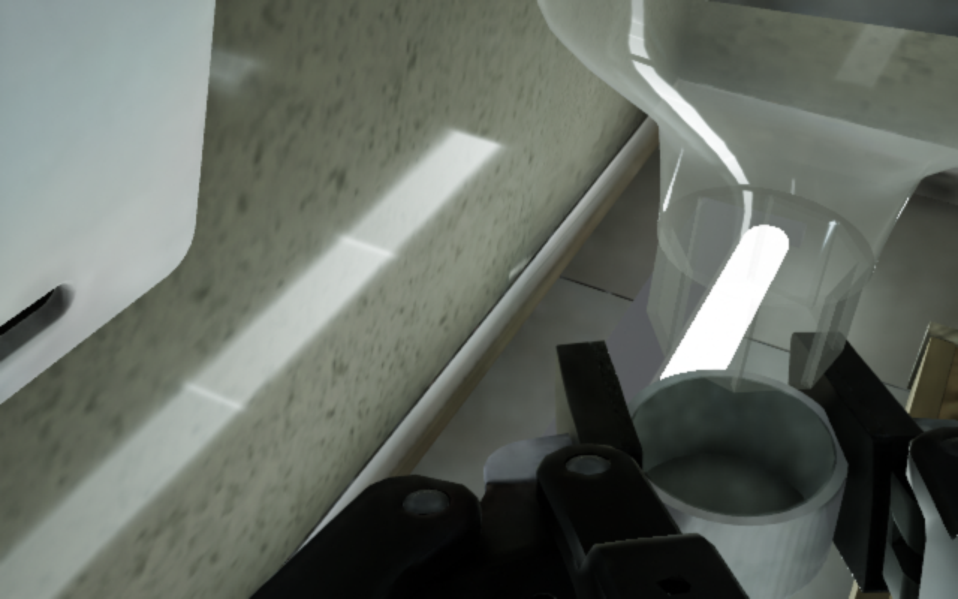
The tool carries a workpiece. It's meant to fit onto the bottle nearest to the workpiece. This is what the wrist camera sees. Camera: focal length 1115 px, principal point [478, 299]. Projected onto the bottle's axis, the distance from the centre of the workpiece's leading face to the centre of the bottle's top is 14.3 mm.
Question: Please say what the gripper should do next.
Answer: Swing the workpiece's rear end 5 deg to the left, pivoting on its leading end. Shift the workpiece 2 mm to the left and 5 mm away from the viewer. Then slide it straight on.
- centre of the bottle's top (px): [742, 330]
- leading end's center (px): [730, 440]
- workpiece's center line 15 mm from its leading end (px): [719, 519]
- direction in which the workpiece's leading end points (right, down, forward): [-0.03, -0.81, -0.59]
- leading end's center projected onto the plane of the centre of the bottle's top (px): [751, 358]
